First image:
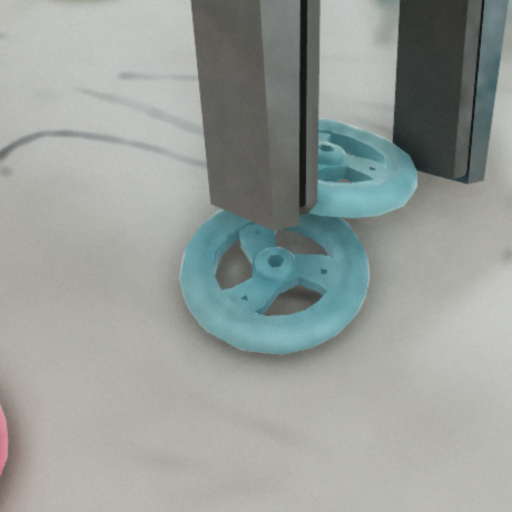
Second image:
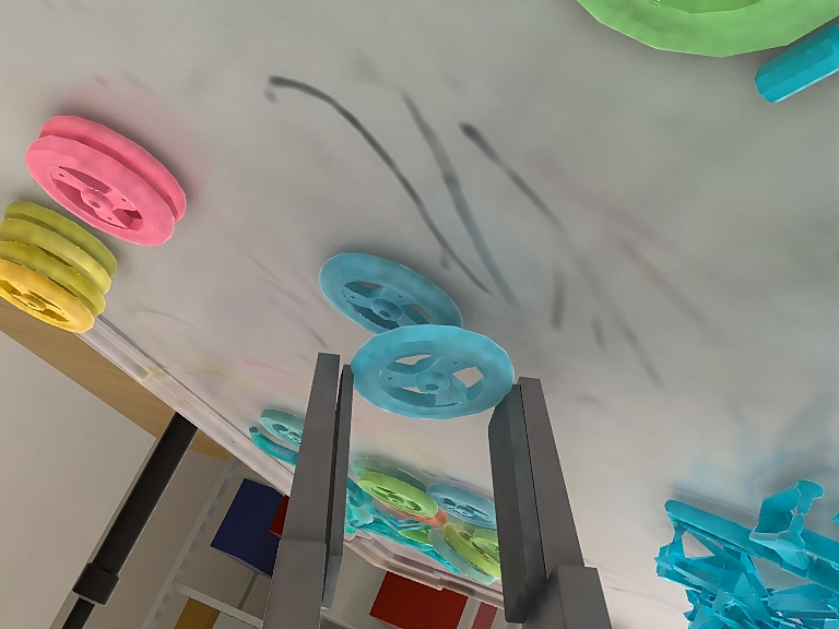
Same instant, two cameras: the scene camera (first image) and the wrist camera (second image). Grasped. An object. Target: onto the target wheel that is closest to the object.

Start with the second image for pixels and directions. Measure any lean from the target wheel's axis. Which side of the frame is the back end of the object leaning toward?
Right
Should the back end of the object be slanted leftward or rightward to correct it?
It should be slanted leftward.
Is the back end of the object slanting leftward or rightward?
It slants rightward.
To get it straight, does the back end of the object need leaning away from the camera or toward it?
Away from the camera
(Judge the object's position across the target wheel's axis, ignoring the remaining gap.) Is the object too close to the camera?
Yes.
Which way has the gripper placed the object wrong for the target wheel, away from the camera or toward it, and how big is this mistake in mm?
Toward the camera, 5.5 mm.
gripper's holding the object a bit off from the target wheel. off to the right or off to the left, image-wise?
to the right
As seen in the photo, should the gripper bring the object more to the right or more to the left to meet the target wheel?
It should bring it more to the left.
